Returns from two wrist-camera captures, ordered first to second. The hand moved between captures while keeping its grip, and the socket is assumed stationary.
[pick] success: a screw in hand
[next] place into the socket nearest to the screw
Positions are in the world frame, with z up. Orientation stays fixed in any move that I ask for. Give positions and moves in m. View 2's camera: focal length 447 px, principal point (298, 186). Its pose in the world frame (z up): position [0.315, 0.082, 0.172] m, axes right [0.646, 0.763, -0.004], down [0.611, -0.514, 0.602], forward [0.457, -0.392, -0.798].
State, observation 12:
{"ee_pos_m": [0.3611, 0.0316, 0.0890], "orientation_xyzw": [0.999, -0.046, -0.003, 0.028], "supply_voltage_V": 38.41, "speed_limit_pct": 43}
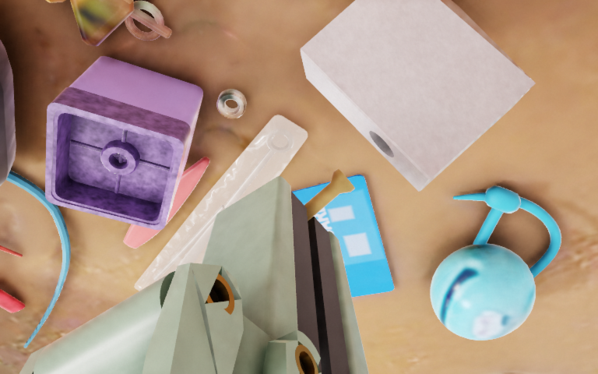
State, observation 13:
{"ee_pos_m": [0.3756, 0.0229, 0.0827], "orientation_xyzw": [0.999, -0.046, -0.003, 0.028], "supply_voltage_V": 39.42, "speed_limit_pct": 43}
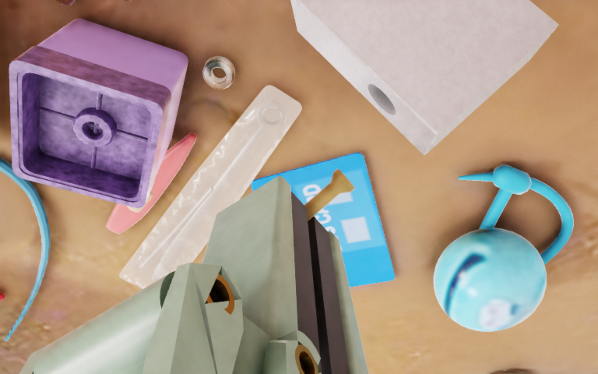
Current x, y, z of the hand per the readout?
[0.3756, 0.0229, 0.0827]
